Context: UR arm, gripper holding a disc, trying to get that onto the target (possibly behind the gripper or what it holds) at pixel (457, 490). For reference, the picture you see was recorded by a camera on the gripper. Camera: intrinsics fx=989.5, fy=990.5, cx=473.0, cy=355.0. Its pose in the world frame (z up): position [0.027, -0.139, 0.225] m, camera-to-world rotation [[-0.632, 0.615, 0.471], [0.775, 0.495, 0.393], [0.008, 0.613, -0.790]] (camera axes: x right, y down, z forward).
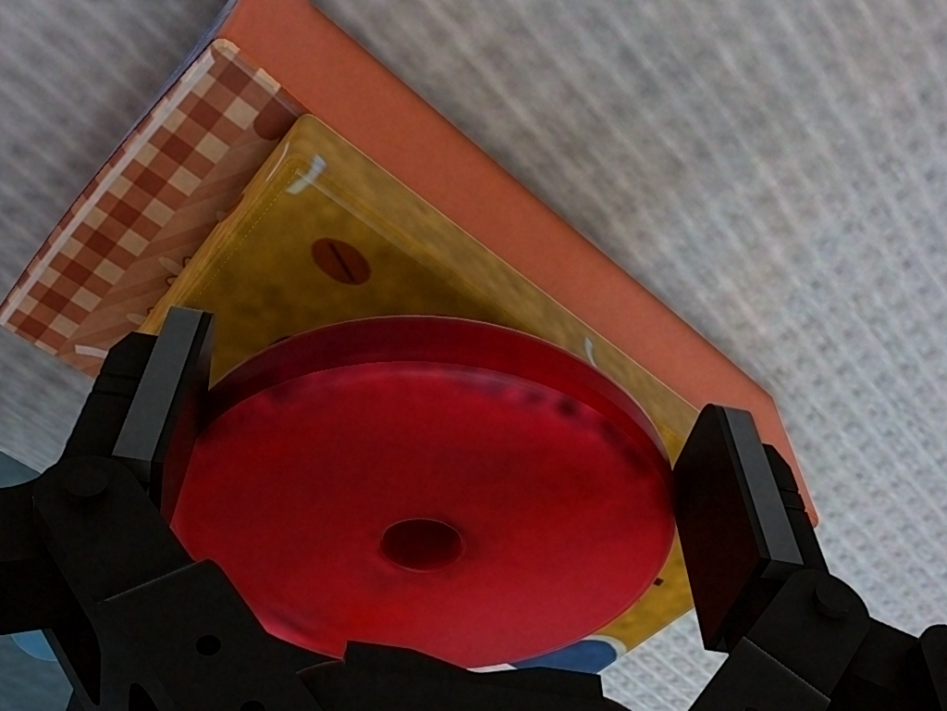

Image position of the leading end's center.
(425, 491)

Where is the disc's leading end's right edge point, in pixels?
(662, 499)

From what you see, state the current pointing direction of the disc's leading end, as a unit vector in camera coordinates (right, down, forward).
[0.01, -0.68, 0.73]

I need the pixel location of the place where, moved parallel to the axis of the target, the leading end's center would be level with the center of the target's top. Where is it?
(428, 408)

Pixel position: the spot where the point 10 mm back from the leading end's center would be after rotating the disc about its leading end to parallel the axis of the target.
(423, 530)

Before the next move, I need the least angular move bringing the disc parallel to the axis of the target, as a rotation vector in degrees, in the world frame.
[2, -5, 0]

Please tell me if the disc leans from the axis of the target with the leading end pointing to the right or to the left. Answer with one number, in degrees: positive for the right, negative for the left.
1

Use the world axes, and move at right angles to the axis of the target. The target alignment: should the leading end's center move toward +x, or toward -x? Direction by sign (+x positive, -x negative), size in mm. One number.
15.7

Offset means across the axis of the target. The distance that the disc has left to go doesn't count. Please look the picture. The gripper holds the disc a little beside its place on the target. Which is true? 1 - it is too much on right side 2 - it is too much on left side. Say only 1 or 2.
2

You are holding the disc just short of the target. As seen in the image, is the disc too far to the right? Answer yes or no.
No

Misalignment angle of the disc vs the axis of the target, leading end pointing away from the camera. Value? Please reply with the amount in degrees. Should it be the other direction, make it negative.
-5

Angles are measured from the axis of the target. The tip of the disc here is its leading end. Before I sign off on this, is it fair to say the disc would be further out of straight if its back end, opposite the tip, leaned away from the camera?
Yes

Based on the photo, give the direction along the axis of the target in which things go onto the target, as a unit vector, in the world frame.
[0.00, 0.00, -1.00]

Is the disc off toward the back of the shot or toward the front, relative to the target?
Toward the front
